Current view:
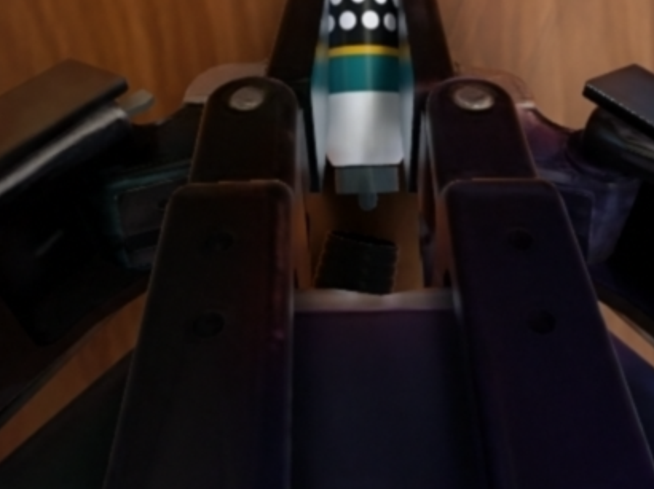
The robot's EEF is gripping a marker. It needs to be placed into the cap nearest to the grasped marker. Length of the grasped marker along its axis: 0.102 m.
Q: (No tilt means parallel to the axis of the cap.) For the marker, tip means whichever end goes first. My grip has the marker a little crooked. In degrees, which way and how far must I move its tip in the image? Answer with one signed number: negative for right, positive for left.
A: 14°
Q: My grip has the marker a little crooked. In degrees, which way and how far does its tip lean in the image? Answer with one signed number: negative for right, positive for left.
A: -14°
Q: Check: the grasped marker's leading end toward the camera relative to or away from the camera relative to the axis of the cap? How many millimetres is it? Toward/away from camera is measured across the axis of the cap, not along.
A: Hard to tell from this view: probably between 3.0 mm toward and 9.0 mm away. I'd look again from closer, or from another side.
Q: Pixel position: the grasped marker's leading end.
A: [368, 210]
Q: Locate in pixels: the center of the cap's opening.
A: [363, 238]
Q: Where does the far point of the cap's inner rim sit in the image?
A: [364, 234]
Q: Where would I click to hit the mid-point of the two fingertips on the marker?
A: [363, 31]
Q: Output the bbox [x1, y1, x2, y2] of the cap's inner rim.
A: [329, 231, 396, 246]
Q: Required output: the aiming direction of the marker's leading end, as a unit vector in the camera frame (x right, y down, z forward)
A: [0.04, 1.00, 0.07]
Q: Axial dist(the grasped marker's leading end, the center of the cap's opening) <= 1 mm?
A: No
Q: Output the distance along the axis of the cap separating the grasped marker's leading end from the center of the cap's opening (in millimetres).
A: 6.0
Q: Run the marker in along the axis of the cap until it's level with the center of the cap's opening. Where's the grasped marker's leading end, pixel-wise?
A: [362, 238]
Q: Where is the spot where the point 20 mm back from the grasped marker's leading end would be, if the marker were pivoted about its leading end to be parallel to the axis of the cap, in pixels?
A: [387, 113]
